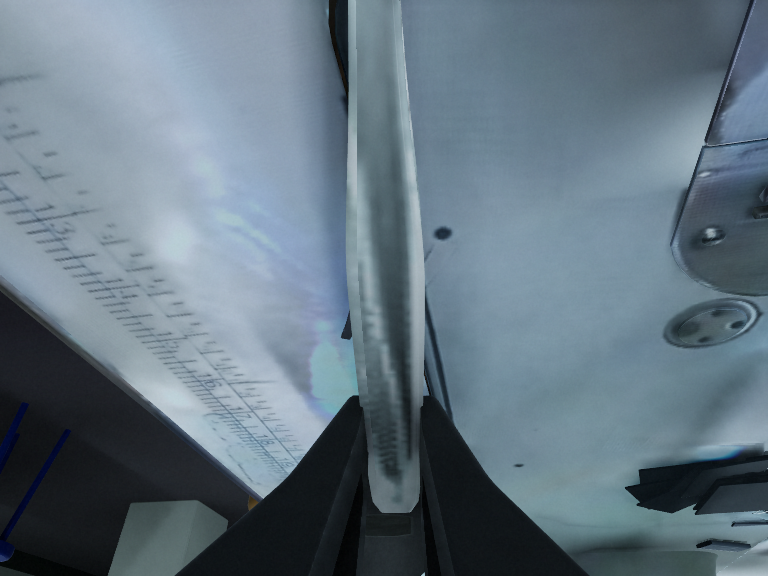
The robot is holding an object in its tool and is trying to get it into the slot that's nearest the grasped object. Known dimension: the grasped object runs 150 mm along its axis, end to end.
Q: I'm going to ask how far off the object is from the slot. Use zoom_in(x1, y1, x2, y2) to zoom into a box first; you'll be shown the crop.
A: zoom_in(280, 376, 480, 576)
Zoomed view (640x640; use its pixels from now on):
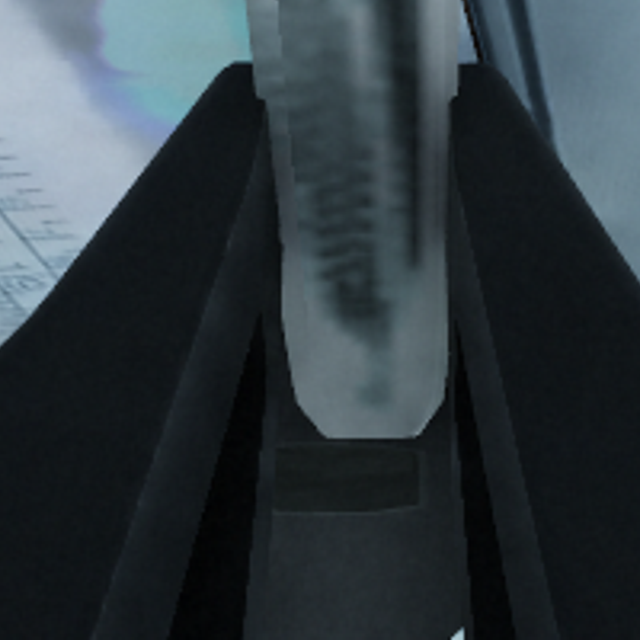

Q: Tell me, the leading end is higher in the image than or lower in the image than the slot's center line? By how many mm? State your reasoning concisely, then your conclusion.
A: Leading end at [370, 416], slot at [335, 478]
Gap along the axis ≈ 3.9 mm
Pushed straight in, it lands at [370, 407]
Its miss has a component of 71.7 px toward the top of the picture
Scale that way ≈ 13.73 px/mm
Offset = 71.7 / 13.73 = 5.2 mm
Answer: Higher, 5.2 mm

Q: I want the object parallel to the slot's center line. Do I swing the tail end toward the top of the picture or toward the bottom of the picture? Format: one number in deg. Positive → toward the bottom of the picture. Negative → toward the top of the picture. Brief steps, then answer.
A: Leading end at [370, 416]
50 mm back along its center line: [357, 5]
If it were straight, that would be at [367, 608]
The difference has a component of 580.7 px toward the top of the picture
At about 20.42 px/mm, that's 580.7 / 20.42 = 28.4 mm
Its tail end leans asin(28.4 / 50) = 35° that way, so its leading end points toward the bottom of the picture
Answer: 35
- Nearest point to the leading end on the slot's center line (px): [334, 490]
